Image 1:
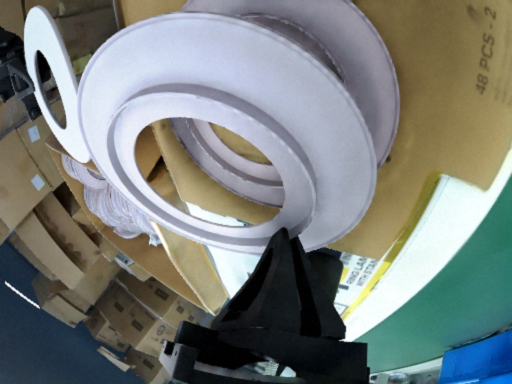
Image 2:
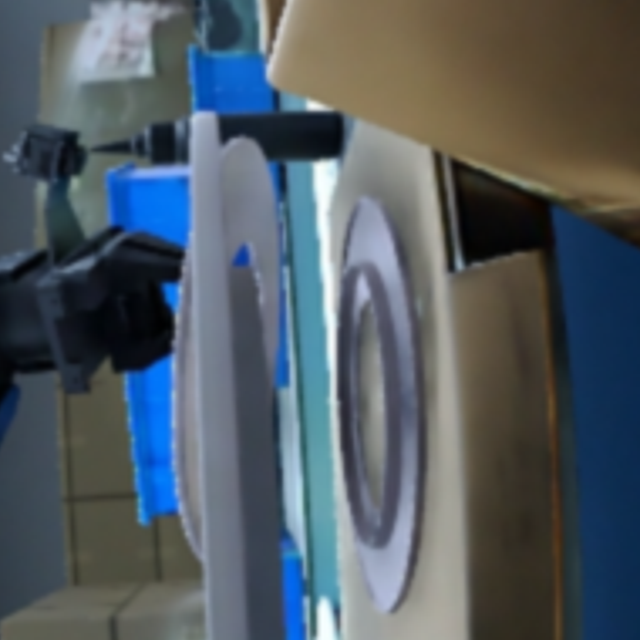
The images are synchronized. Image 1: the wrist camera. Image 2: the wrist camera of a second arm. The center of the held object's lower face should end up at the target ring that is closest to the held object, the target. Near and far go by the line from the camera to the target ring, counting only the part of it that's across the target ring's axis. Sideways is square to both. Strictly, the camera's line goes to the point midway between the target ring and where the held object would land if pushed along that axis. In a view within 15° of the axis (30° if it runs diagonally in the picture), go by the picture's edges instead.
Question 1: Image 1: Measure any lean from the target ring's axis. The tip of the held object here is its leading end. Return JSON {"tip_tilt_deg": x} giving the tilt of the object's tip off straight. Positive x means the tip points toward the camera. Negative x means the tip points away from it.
{"tip_tilt_deg": -2}
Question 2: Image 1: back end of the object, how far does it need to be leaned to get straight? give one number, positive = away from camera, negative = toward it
+2°
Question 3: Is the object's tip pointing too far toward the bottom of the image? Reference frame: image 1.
No
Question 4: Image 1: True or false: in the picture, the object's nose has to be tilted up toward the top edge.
False
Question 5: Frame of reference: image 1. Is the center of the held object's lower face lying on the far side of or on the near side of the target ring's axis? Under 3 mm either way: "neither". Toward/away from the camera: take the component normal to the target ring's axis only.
far side
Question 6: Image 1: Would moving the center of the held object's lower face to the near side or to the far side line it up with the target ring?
near side
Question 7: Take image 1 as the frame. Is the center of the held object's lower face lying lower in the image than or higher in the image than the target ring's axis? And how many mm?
lower, 13.9 mm
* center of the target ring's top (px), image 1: x=250, y=111
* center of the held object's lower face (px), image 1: x=204, y=183
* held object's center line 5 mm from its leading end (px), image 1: x=201, y=189
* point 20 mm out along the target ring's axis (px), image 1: x=236, y=123
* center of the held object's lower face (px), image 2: x=243, y=351
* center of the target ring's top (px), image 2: x=356, y=405
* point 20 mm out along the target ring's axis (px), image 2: x=314, y=407
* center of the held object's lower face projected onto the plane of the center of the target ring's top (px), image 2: x=355, y=346
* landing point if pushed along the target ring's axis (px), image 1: x=244, y=142
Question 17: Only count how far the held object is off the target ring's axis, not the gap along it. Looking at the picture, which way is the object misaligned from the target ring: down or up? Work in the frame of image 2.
Up
